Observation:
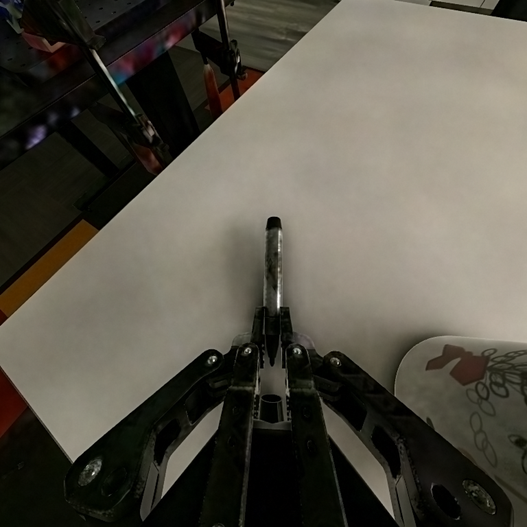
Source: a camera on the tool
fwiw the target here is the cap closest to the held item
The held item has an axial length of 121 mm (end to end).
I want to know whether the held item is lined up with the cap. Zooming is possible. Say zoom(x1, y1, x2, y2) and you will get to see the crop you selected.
zoom(210, 310, 310, 410)
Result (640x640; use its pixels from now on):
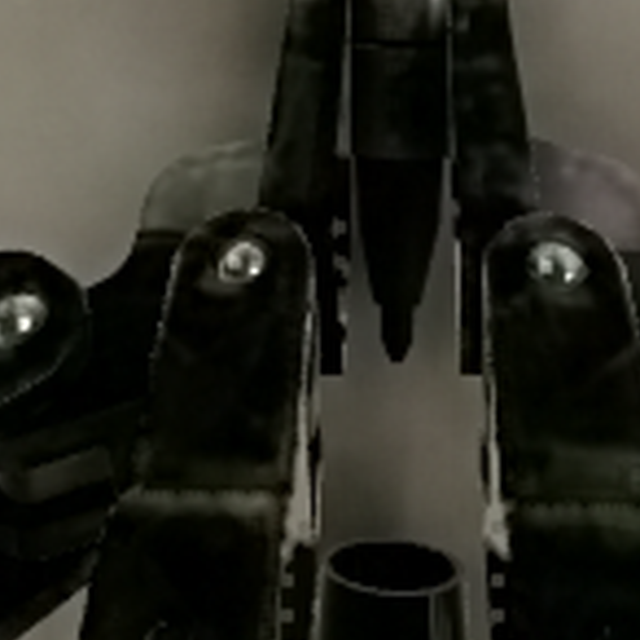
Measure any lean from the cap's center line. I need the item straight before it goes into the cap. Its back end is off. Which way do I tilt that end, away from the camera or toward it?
Away from the camera.
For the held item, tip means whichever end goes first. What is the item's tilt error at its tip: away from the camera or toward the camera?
The tip is off by 8° away from the camera.
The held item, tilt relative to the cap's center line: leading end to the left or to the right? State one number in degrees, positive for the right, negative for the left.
0
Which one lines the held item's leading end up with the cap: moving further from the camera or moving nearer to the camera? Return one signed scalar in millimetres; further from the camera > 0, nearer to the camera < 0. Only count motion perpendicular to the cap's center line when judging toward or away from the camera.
-5
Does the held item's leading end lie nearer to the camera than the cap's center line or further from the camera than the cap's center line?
Further
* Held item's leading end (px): [396, 363]
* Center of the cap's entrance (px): [392, 565]
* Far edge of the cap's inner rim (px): [392, 542]
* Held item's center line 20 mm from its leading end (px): [399, 181]
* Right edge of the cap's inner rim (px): [455, 569]
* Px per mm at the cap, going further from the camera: 3.6
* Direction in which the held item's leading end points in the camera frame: [-0.03, 0.98, -0.22]
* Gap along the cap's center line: 18 mm
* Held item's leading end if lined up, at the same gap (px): [396, 372]
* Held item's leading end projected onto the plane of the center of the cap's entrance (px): [392, 549]
